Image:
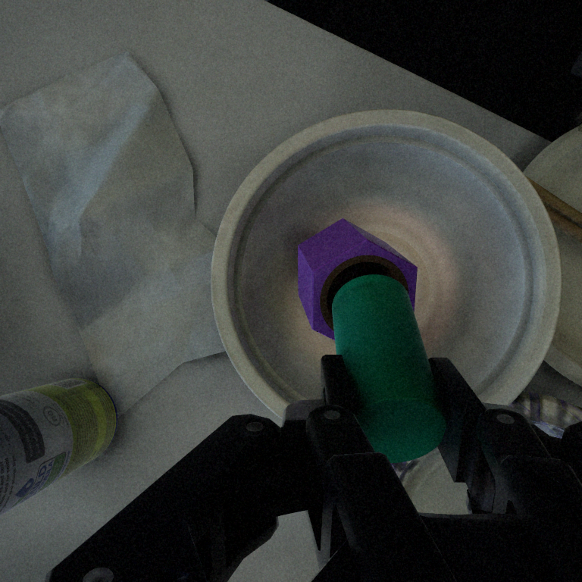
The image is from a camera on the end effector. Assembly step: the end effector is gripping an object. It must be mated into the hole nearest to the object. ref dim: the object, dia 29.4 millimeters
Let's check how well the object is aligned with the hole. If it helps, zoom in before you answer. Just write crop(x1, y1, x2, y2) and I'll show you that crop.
crop(230, 200, 510, 480)
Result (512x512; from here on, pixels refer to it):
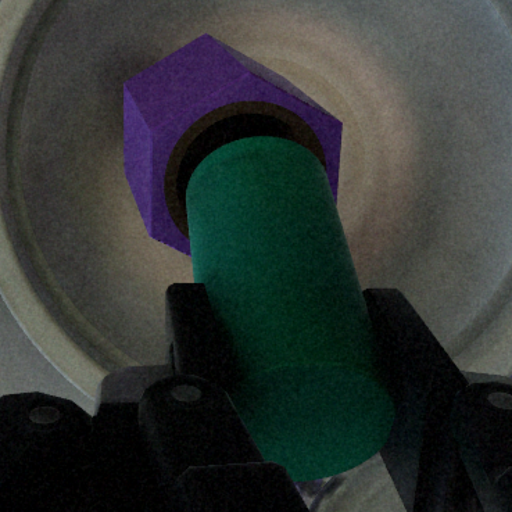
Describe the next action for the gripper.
Swing the object's tail end 6 deg to the right and 18 deg toward the top of the picture, pivoting on its leading end. Then push it straight in.
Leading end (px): [256, 193]
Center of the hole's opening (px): [245, 181]
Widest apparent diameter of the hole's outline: 141 px
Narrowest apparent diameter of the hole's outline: 128 px
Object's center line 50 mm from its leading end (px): [294, 381]
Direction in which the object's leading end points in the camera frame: [0.00, -0.60, 0.80]
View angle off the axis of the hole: 24 deg
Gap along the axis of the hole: 7.4 mm
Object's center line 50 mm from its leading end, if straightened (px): [338, 301]
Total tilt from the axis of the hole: 19 deg
